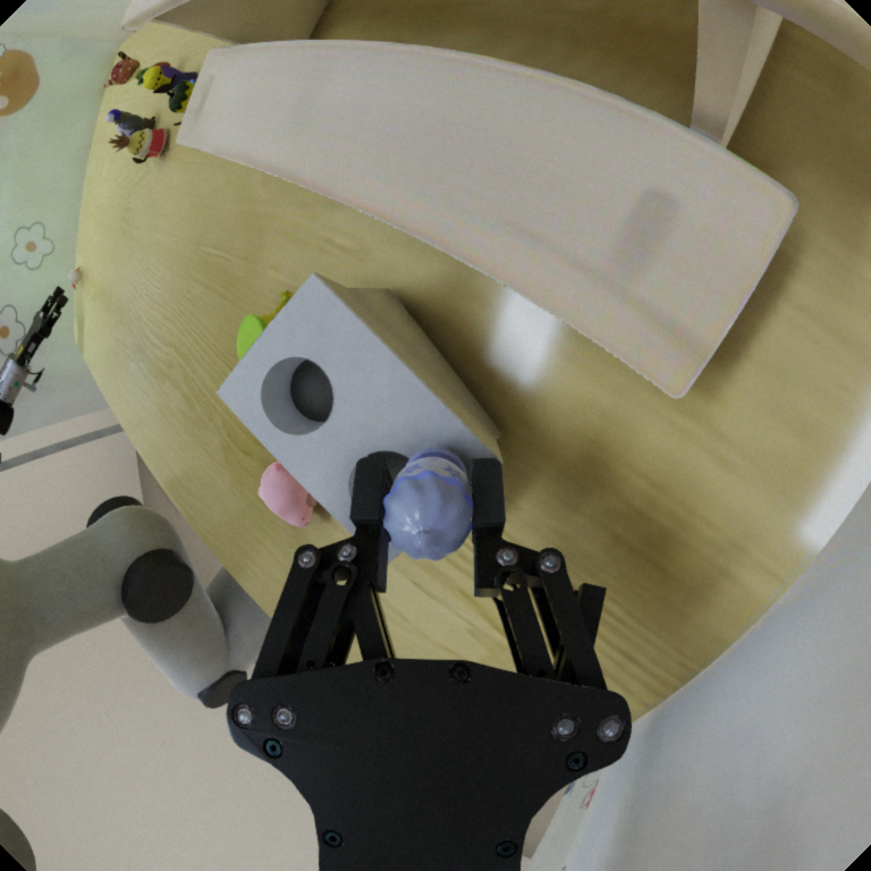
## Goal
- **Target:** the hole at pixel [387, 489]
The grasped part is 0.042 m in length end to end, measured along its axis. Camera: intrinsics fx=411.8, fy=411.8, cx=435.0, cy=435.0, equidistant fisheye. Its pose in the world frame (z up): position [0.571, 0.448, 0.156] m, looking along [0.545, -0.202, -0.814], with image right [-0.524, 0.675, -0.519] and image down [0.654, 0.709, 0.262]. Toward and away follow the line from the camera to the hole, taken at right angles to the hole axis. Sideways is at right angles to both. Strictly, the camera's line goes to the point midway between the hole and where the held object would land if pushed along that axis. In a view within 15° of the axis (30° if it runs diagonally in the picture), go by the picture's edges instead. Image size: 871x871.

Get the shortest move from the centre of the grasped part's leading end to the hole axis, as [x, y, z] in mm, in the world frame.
[13.4, -7.5, 7.9]
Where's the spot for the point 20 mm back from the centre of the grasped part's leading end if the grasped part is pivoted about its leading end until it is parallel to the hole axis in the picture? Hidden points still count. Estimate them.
(429, 499)
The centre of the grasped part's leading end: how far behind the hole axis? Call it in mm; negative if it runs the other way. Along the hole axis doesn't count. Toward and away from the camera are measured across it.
-12
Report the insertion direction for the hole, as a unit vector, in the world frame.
[0.36, -0.29, -0.89]
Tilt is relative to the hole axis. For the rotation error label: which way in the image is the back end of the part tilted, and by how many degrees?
Right, 2°
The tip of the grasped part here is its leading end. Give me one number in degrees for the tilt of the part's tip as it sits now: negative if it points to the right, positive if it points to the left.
+2°
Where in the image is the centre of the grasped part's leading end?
(435, 476)
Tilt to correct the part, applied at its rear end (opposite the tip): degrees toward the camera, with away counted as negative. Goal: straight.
3°
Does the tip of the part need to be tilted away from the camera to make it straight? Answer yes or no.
yes
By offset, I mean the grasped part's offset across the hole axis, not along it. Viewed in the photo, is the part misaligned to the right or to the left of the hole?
Right
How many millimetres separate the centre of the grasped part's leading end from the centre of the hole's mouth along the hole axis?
3 mm
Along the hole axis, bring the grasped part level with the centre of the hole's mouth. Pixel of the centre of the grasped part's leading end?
(436, 474)
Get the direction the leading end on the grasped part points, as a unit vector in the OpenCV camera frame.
[0.07, -0.27, 0.96]
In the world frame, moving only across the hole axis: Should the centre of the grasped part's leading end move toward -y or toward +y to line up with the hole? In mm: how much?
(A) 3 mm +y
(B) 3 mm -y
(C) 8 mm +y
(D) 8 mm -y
D
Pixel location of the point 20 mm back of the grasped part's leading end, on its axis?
(430, 503)
